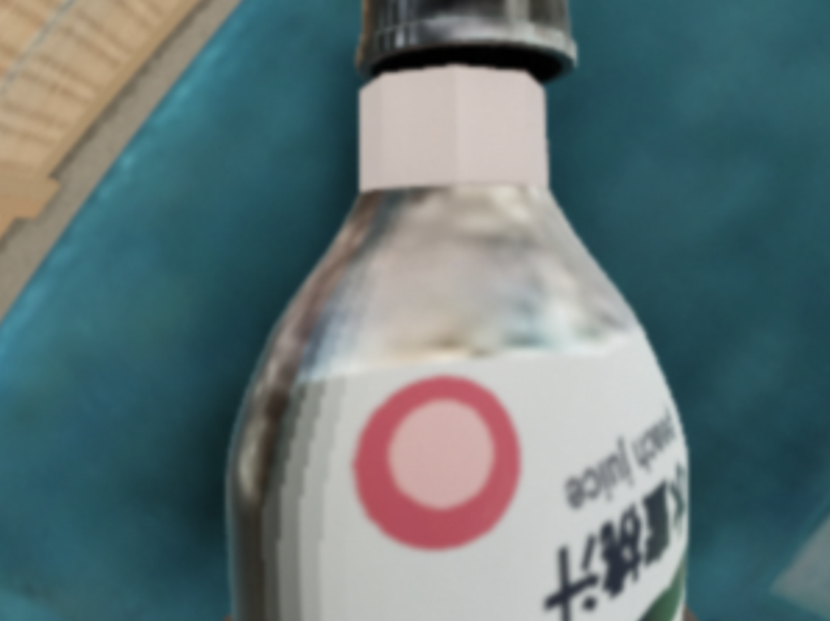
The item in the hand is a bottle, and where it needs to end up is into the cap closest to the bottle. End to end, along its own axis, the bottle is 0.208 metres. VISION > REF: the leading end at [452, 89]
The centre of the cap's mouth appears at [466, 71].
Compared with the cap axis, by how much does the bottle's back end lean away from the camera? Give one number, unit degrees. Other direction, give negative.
0

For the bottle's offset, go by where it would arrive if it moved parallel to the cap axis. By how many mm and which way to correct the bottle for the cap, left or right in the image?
2.3 mm right

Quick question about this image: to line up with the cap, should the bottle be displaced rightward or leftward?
It should be displaced rightward.
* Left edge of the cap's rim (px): [369, 74]
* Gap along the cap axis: 2.5 mm
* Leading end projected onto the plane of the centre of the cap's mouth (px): [451, 73]
